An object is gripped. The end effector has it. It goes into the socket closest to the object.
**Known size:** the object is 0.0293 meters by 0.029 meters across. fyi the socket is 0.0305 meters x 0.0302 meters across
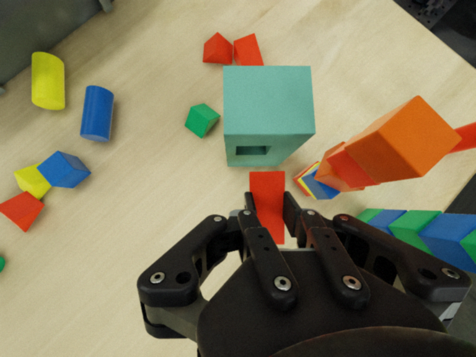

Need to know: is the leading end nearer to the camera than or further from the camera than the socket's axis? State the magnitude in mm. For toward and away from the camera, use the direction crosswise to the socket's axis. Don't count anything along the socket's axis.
Unclear from this view: somewhere between 10 mm nearer and 5 mm further. A closer look or another angle would help.

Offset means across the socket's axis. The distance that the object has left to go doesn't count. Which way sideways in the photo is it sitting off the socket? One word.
right

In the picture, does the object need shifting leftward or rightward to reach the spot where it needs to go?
It needs shifting leftward.

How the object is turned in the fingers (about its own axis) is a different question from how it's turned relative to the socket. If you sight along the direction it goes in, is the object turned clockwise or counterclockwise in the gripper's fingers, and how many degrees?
Counterclockwise, 5.5 degrees

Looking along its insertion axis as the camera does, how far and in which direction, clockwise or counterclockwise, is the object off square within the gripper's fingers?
It's 5.5° counterclockwise off square in the fingers.

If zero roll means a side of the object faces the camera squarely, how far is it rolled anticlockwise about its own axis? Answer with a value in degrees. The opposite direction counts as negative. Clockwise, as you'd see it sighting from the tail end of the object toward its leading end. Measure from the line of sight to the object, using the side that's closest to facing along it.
-5.4

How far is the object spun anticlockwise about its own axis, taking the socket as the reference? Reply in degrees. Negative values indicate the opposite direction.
4.7

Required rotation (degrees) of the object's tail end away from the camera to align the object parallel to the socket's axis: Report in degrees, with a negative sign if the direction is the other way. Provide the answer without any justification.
10.8

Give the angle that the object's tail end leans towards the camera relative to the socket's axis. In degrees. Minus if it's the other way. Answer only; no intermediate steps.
10.8
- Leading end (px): [265, 176]
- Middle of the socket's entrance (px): [252, 150]
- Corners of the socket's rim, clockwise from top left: [236, 146], [272, 145], [266, 154], [235, 155]
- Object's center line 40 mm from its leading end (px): [267, 222]
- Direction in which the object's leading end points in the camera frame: [0.00, -0.95, 0.32]
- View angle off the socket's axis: 74.3°
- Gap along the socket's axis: 25 mm
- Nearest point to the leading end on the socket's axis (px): [253, 177]
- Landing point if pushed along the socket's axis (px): [264, 150]
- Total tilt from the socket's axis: 10.8°
